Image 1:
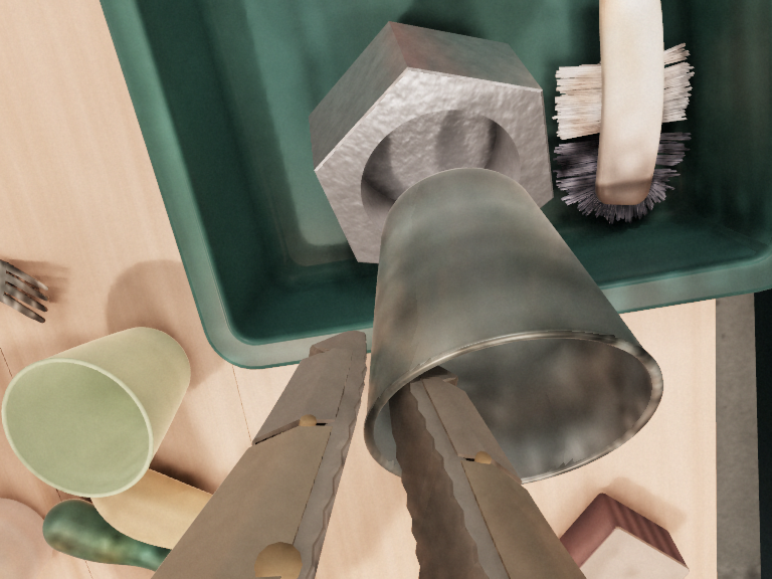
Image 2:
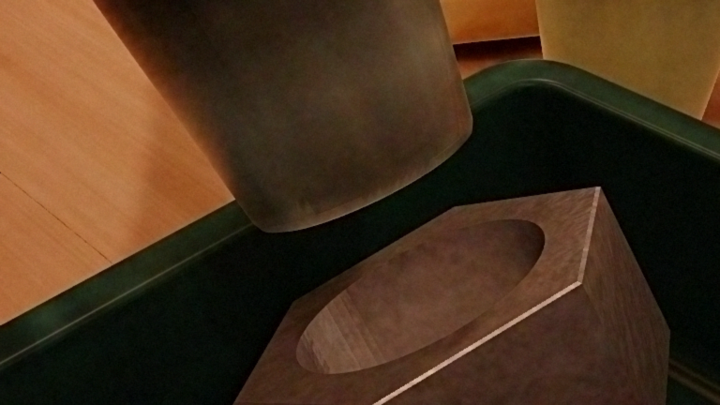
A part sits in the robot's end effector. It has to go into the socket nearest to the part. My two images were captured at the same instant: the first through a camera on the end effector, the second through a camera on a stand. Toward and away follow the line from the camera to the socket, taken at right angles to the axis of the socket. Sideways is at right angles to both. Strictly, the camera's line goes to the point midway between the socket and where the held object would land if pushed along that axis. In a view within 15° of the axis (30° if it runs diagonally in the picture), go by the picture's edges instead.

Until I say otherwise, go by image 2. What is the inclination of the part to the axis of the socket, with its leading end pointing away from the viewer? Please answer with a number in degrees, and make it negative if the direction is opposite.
-3
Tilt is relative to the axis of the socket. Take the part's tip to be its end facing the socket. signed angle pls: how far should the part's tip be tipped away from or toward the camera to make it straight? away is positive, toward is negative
+3°
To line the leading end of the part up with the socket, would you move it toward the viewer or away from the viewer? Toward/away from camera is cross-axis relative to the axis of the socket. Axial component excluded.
Away
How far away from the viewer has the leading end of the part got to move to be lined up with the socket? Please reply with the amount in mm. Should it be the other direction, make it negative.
2.4
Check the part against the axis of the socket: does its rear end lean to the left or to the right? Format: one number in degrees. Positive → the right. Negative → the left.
2
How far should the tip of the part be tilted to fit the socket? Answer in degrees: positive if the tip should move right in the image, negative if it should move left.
+2°
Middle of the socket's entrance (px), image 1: (441, 185)
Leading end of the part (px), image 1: (457, 228)
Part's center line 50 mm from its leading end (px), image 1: (486, 335)
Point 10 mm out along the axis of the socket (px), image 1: (446, 199)
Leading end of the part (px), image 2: (366, 179)
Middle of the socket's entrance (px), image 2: (418, 292)
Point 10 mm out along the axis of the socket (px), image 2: (399, 257)
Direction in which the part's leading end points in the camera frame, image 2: [0.43, 0.88, 0.22]
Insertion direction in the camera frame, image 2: [0.46, 0.85, 0.27]
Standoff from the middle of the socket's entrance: 31.3 mm
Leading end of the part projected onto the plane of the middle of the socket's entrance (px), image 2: (427, 291)
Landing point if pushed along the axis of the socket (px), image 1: (439, 179)
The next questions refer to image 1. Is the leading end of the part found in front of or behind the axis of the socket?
In front
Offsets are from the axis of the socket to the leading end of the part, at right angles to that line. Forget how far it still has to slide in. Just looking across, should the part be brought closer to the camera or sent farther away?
farther away
